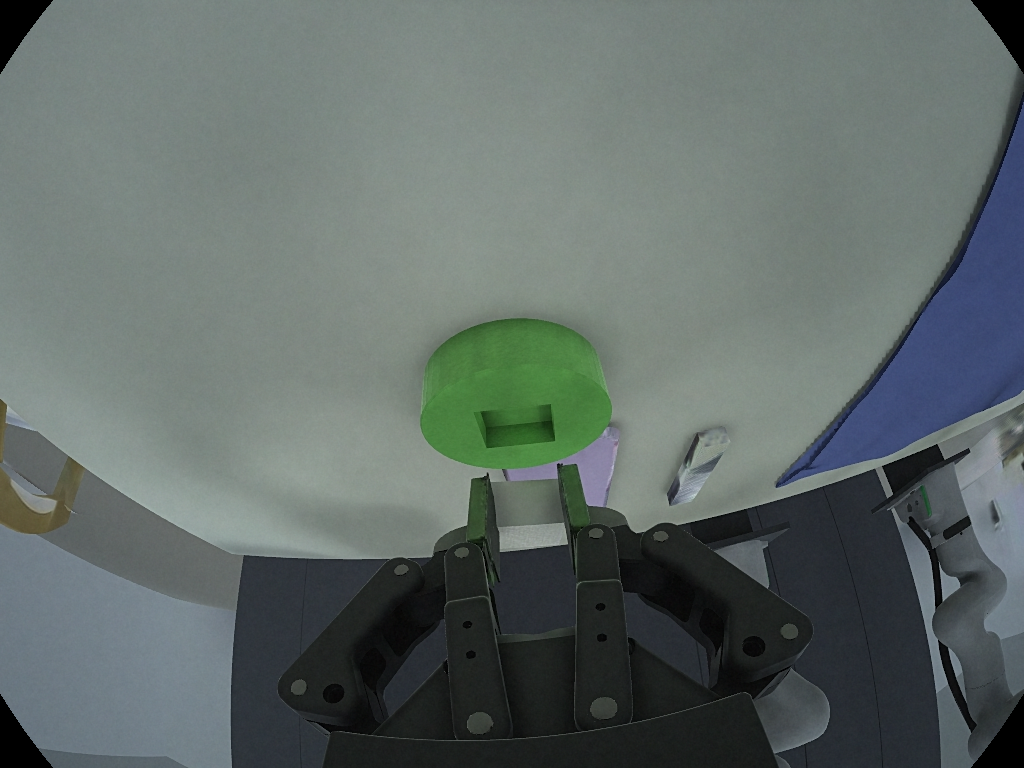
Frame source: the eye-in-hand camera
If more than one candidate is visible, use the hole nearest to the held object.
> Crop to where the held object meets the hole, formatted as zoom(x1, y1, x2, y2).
zoom(390, 370, 610, 590)
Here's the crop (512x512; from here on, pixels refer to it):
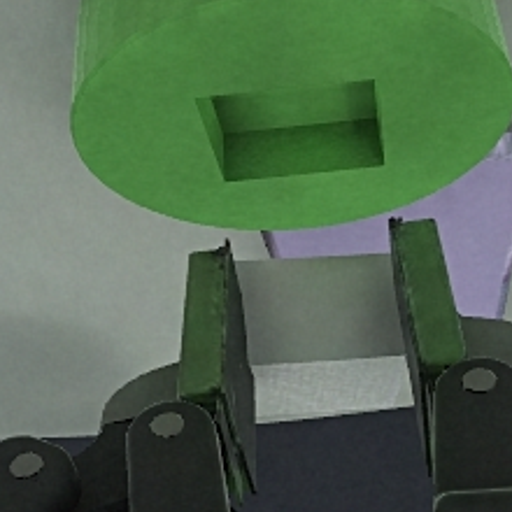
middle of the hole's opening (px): [296, 134]
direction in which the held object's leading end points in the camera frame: [-0.08, -0.75, 0.65]
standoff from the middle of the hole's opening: 29.5 mm
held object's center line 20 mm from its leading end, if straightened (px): [319, 389]
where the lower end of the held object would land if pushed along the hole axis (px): [298, 157]
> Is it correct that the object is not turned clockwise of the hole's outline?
No
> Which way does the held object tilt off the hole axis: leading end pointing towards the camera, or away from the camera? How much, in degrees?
away, 3 degrees
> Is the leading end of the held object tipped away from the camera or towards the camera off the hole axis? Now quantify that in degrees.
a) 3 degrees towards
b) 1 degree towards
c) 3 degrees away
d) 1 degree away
c
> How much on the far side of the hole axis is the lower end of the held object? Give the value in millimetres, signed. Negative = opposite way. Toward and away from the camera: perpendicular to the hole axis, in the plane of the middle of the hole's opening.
+9.3
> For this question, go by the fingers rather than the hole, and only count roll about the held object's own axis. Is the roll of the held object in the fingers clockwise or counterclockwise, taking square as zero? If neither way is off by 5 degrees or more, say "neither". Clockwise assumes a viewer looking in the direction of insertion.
clockwise
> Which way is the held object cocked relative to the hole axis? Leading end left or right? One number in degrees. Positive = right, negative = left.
-1
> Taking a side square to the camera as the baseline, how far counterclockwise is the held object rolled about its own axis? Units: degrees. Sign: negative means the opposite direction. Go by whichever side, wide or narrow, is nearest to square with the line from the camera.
-7
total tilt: 4 degrees
